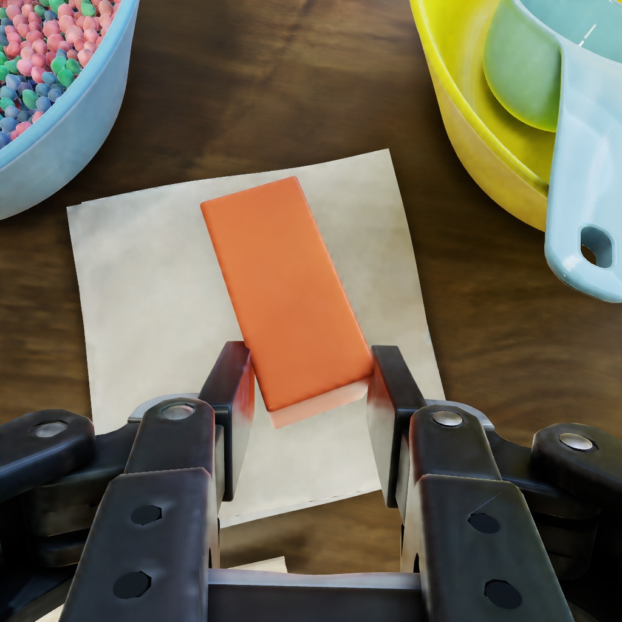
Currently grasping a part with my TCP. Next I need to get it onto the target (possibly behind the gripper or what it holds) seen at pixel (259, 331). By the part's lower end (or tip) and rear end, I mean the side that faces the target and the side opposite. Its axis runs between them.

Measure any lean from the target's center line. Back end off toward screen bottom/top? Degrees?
Toward screen top, 10°

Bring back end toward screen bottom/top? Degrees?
Toward screen bottom, 10°

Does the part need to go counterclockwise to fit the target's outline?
No

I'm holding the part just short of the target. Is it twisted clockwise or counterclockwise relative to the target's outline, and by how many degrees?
Counterclockwise, 9 degrees.

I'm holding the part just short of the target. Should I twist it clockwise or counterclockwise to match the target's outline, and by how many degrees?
Clockwise, 9 degrees.

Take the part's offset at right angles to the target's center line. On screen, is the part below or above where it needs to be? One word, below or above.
below

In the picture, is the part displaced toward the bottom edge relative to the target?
Yes

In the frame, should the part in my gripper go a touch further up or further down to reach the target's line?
up

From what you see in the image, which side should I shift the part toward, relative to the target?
The left

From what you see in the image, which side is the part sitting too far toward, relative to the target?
The right

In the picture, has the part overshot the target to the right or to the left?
It has overshot to the right.
